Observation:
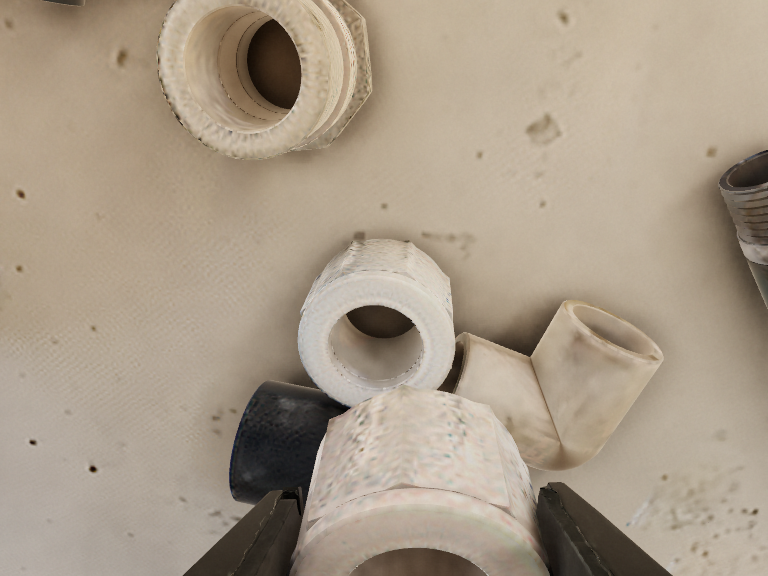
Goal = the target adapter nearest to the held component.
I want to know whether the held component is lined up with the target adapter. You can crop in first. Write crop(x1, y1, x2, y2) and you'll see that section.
crop(230, 156, 650, 576)
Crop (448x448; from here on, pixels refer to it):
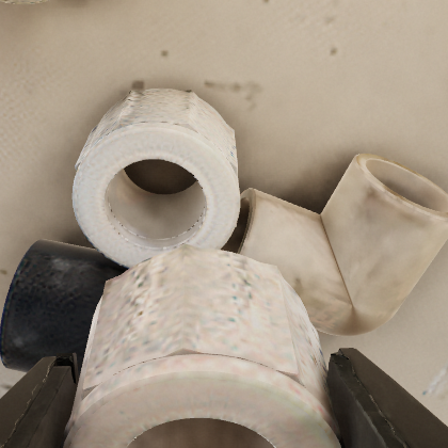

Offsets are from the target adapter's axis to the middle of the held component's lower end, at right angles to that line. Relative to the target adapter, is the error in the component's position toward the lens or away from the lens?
Away from the lens

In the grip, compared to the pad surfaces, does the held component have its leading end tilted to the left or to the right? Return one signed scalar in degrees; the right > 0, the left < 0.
+1

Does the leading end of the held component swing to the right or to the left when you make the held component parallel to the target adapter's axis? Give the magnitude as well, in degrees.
right, 1°
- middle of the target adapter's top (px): x=154, y=205
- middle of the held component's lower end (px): x=200, y=339
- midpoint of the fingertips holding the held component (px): x=199, y=385
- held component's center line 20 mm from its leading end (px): x=201, y=437
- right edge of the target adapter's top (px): x=240, y=212
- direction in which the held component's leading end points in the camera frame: [0.05, -0.41, 0.91]
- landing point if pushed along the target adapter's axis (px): x=202, y=230
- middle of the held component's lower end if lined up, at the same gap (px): x=138, y=307
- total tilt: 2°
